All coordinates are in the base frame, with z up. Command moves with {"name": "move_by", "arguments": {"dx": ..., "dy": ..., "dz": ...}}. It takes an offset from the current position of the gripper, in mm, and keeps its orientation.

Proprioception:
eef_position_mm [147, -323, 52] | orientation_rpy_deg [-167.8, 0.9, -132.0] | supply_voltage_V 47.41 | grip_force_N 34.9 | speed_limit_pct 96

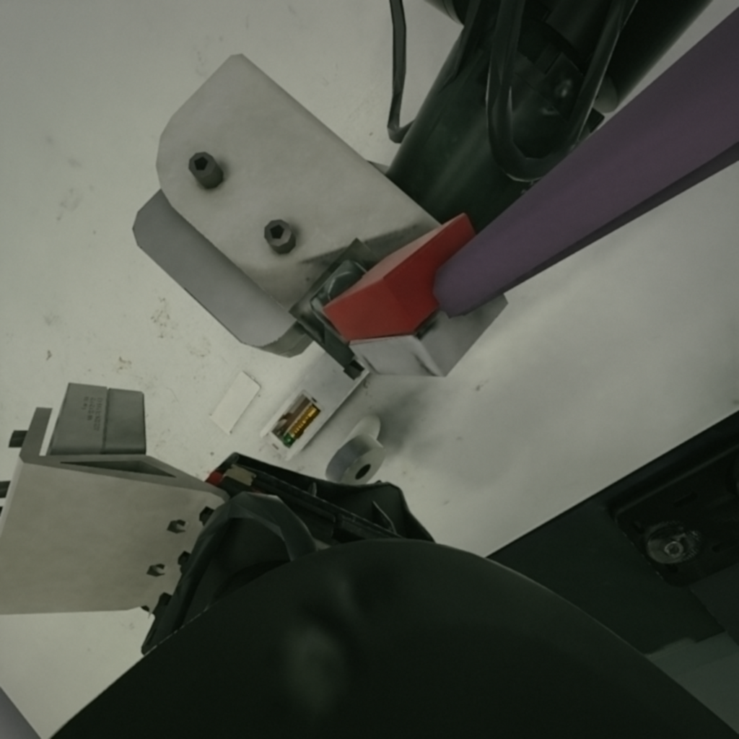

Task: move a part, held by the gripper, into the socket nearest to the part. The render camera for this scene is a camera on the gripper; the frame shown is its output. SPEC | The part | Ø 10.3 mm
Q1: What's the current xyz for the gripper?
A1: [147, -323, 52]
